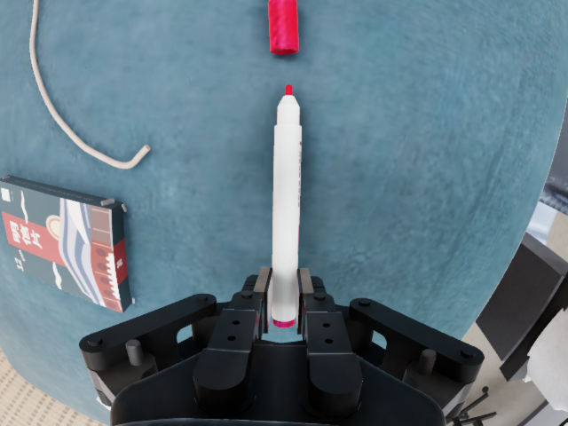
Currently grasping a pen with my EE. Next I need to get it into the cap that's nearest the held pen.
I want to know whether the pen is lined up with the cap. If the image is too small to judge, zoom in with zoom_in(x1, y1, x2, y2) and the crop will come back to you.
zoom_in(190, 10, 320, 140)
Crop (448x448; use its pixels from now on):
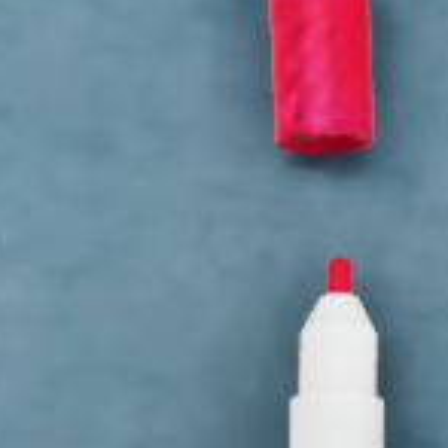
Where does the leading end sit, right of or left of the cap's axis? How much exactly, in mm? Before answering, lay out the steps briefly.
Leading end at (340, 258), cap at (325, 144)
Gap along the axis ≈ 19.2 mm
Pushed straight in, it lands at (335, 144)
Its miss has a component of 9.8 px right
Scale that way ≈ 6.29 px/mm
Offset = 9.8 / 6.29 = 1.6 mm
Answer: Right, 1.6 mm
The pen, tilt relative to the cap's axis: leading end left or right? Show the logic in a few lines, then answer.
Leading end at (340, 258)
20 mm back along its center line: (337, 376)
If it were straight, that would be at (345, 379)
The difference has a component of 7.2 px left
At about 6.28 px/mm, that's 7.2 / 6.28 = 1.1 mm
Its tail end leans asin(1.1 / 20) = 3° that way, so its leading end points right
Answer: Right
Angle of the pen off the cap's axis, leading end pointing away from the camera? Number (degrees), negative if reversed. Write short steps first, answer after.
If it were straight, the pen would be seen about 86° from end-on
It's seen about 70° from end-on
Its tail end leans 86 - 70 = 16° closer to the camera, so its leading end points farther from the camera
Answer: 16
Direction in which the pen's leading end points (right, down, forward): [0.02, -0.99, -0.11]
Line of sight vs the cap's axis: 79 degrees
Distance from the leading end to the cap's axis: 1.6 mm
